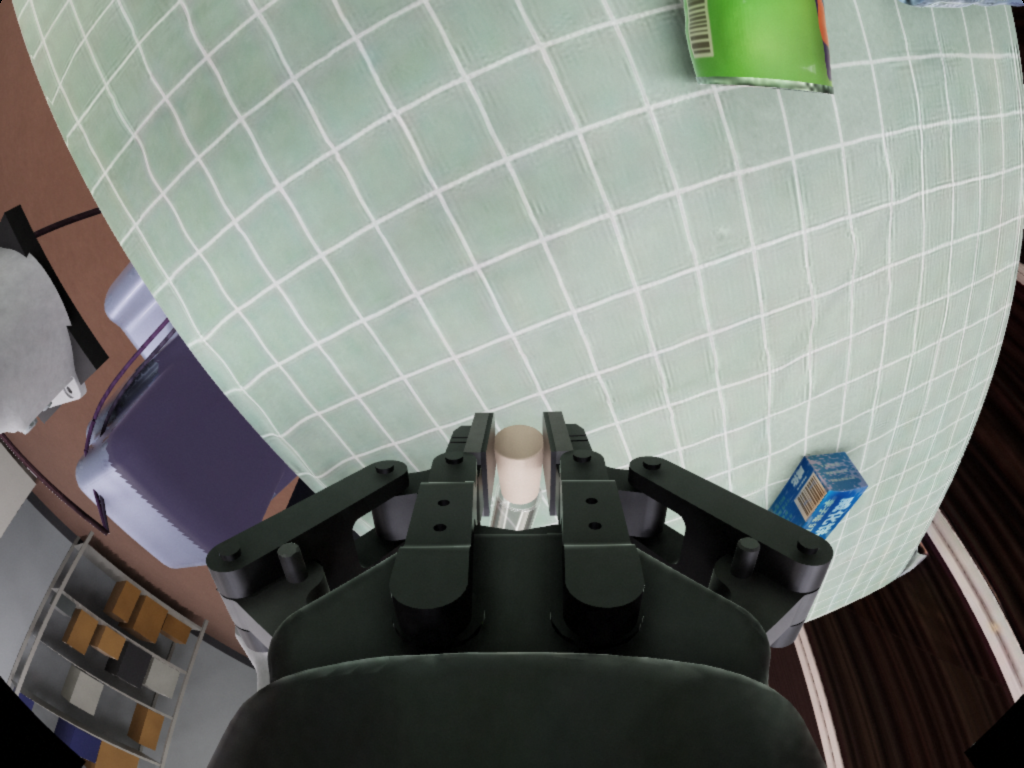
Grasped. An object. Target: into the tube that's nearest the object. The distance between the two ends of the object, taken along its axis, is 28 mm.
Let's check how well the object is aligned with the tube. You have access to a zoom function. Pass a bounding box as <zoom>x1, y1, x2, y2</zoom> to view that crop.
<zoom>450, 400, 580, 530</zoom>
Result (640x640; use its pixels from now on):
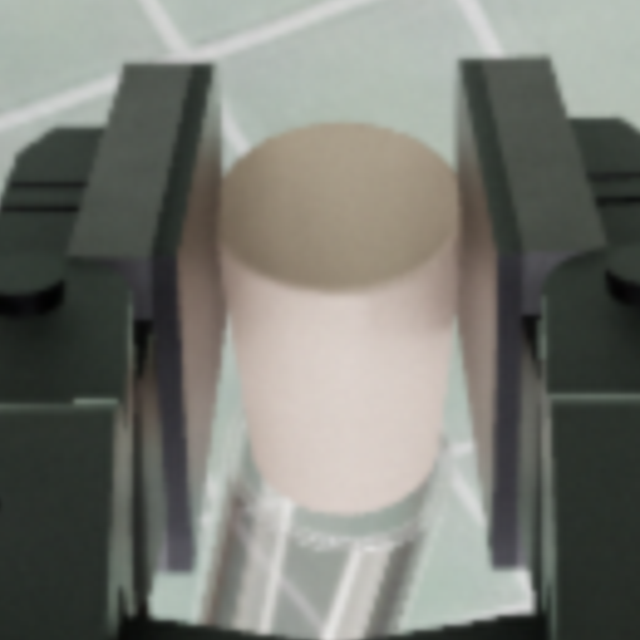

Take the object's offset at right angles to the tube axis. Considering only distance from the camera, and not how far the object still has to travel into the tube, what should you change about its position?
Move it farther from the camera

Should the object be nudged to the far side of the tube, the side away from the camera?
Yes

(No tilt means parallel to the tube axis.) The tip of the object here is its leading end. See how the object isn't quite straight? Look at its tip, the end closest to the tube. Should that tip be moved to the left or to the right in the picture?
Left

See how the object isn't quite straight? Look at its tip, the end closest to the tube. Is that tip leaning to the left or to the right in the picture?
Right
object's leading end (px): (345, 445)
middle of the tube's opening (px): (341, 452)
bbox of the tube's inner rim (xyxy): [240, 374, 441, 534]
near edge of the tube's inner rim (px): (320, 530)
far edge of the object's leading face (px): (362, 377)
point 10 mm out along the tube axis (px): (360, 376)
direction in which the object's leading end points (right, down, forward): [0.03, 0.81, 0.59]
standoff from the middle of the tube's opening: 3.0 mm
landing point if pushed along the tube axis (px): (339, 467)
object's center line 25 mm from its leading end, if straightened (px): (398, 236)
